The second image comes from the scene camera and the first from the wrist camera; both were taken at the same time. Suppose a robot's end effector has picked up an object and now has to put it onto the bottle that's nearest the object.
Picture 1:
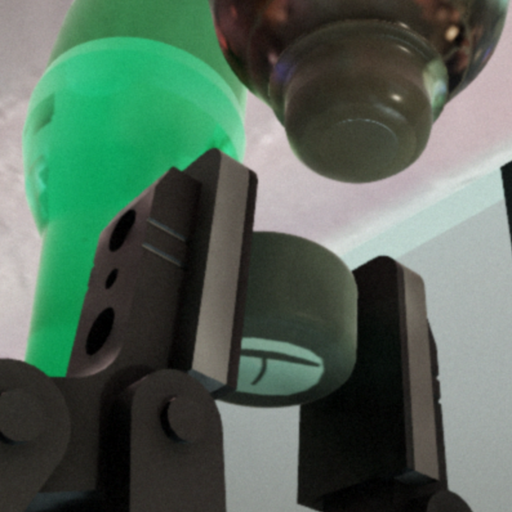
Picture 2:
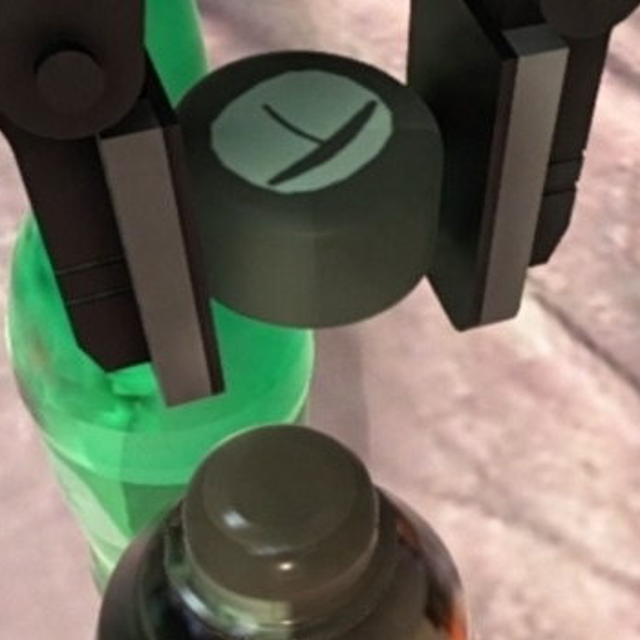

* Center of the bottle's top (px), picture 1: (357, 148)
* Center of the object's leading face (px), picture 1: (266, 284)
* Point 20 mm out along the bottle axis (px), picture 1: (358, 238)
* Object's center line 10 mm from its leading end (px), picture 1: (262, 337)
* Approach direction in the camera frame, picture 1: [0.08, -0.81, 0.59]
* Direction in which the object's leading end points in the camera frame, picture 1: [0.06, -0.81, 0.59]
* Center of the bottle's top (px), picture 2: (279, 482)
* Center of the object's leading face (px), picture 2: (306, 242)
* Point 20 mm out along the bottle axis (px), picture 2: (269, 379)
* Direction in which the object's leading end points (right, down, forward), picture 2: [-0.07, 0.50, 0.86]
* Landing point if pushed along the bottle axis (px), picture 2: (313, 398)
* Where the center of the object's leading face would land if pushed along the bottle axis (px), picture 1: (275, 157)
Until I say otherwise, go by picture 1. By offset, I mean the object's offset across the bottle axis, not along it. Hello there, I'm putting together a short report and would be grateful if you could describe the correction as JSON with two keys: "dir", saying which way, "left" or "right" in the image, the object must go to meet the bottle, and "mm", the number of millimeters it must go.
{"dir": "right", "mm": 14.3}
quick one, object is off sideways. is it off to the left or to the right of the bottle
to the left
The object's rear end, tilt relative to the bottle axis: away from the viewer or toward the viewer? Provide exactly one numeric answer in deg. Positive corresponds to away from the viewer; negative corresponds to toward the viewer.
0
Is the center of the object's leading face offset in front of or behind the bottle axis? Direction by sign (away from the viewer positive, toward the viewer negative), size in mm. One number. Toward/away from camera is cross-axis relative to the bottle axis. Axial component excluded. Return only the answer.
2.8
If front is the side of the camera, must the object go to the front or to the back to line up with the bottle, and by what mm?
To the front, 2.8 mm.
